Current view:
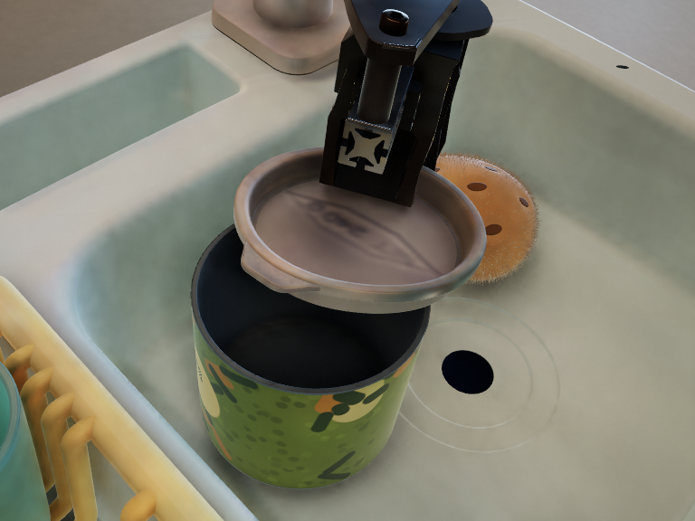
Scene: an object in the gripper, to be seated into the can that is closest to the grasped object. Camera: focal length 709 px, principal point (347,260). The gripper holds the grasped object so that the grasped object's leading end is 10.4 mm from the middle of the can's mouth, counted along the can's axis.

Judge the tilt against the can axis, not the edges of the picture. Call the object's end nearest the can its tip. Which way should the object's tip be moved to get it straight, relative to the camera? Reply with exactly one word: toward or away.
away
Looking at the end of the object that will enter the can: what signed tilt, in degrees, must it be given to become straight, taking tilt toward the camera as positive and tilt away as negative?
-11.2°
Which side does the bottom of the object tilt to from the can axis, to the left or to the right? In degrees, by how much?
left, 1.7 degrees
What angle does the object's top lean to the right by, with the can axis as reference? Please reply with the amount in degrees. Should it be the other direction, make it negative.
1.7
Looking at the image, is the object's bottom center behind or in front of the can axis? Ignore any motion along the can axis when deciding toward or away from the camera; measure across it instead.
behind
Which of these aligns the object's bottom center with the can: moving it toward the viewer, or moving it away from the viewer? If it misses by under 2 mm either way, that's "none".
toward
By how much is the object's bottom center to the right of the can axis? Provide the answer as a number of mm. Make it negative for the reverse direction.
9.3
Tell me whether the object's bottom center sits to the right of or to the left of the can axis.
right
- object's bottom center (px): (355,239)
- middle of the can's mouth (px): (312,288)
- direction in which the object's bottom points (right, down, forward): [-0.16, 0.78, 0.61]
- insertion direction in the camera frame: [-0.11, 0.65, 0.75]
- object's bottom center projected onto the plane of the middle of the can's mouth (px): (351,265)
